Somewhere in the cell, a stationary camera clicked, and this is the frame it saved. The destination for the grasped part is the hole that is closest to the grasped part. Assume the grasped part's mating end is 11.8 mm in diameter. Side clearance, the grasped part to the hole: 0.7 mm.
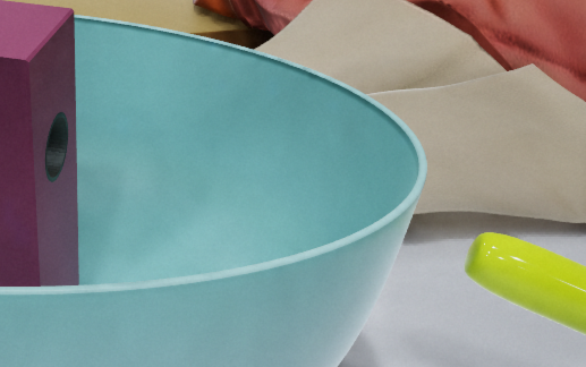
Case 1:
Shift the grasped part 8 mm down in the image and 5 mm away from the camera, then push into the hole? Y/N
No. That move goes the wrong way. Swing the grasped part's rear end 15° up in the image and 3° towards the camera, pivoting on its leading end. Shift the grasped part 8 mm up in the image and 5 mm away from the camera. Then push it straight in.
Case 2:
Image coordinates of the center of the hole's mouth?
(57, 147)
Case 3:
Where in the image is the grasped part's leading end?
(472, 251)
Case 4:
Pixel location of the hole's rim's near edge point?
(47, 144)
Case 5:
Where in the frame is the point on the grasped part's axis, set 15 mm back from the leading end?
(549, 285)
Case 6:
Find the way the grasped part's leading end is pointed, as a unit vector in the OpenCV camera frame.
[-0.91, -0.40, 0.13]
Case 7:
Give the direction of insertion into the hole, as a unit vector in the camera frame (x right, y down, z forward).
[-0.97, -0.15, 0.18]
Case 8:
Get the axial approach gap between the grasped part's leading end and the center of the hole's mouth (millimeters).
85 mm
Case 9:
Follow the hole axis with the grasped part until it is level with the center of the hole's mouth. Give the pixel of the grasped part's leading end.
(43, 184)
